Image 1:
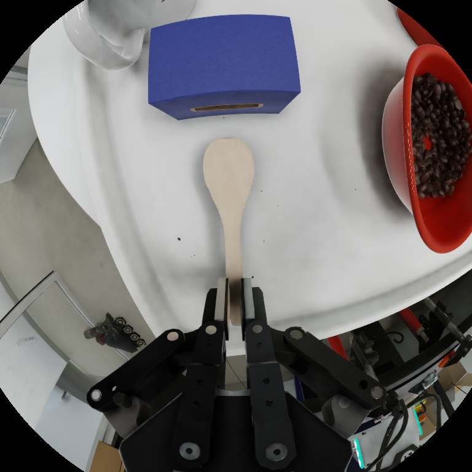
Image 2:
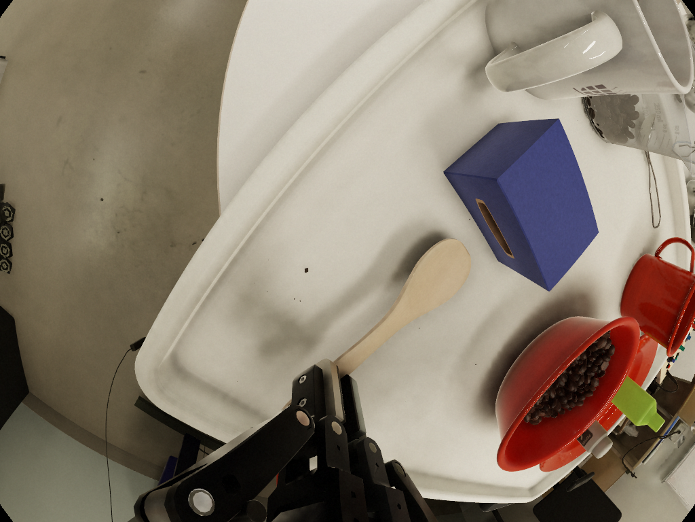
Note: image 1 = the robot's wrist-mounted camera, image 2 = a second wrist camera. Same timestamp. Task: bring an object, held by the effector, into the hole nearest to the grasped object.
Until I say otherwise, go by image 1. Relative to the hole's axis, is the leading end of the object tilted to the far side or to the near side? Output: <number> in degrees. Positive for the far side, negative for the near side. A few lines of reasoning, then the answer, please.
Leading end at (227, 137)
50 mm back along its center line: (231, 221)
If it were straight, that would be at (232, 218)
The difference has a component of 3.3 px to the near side
At about 0.51 px/mm, that's 3.3 / 0.51 = 6.5 mm
Its back end leans asin(6.5 / 50) = 7° that way, so its leading end points to the far side
Answer: 7
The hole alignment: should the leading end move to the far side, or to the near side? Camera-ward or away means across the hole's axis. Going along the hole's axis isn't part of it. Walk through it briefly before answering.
Image 1: leading end at (227, 137), hole at (226, 107)
Image 2: leading end at (465, 247), hole at (494, 229)
Let g be the gap along the axis, d the offset away from image 1's camera, and s the offset to the right in image 1
s ≈ -0.8 mm
In image 1 it looks 18.3 mm out along the axis: 0.96 g + 0.26 d = 18.3
In image 2 it looks -3.4 mm across the axis (down is positive): -0.61 d + 0.8 s = -3.4
Solving: g = 17.8 mm, d = 4.5 mm
Answer: near side
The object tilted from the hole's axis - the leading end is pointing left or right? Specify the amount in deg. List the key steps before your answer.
Leading end at (227, 137)
50 mm back along its center line: (231, 221)
If it were straight, that would be at (232, 218)
The difference has a component of 0.5 px left
At about 1.63 px/mm, that's 0.5 / 1.63 = 0.3 mm
Its back end leans asin(0.3 / 50) = 0° that way
Answer: 0°
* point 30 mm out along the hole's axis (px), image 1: (229, 157)
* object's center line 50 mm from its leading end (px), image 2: (396, 318)
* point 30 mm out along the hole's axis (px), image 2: (453, 268)
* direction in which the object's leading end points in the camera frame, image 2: [0.72, -0.69, 0.02]
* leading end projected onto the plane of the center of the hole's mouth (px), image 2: (488, 225)
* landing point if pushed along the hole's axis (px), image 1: (225, 109)
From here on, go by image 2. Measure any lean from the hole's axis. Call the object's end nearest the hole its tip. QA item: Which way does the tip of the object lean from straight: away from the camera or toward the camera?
The tip leans 6° away from the camera.
